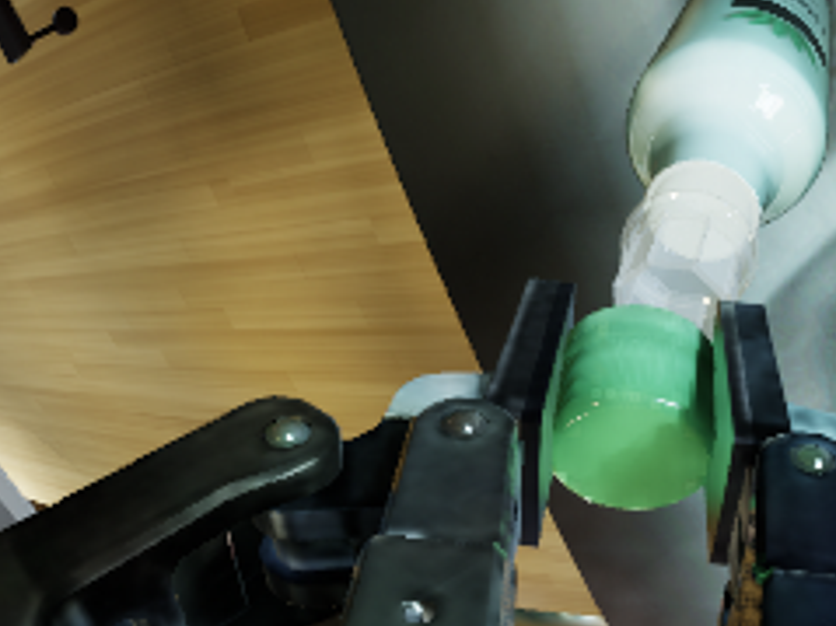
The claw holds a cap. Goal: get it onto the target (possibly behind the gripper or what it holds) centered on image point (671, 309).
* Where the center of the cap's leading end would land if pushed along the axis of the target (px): [652, 319]
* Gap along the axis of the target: 11.9 mm
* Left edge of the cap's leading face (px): [557, 350]
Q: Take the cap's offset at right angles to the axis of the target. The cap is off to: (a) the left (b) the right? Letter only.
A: a
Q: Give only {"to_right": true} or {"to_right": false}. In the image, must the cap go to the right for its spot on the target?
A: {"to_right": true}
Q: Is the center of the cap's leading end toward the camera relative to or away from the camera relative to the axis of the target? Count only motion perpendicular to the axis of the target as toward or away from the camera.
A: Away
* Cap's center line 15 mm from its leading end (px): [632, 436]
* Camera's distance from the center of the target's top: 13.5 cm
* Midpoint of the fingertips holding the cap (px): [641, 344]
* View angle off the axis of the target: 39°
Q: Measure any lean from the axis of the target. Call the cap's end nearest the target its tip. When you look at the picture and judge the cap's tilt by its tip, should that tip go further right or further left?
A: The tip should go further right.
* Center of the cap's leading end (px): [636, 366]
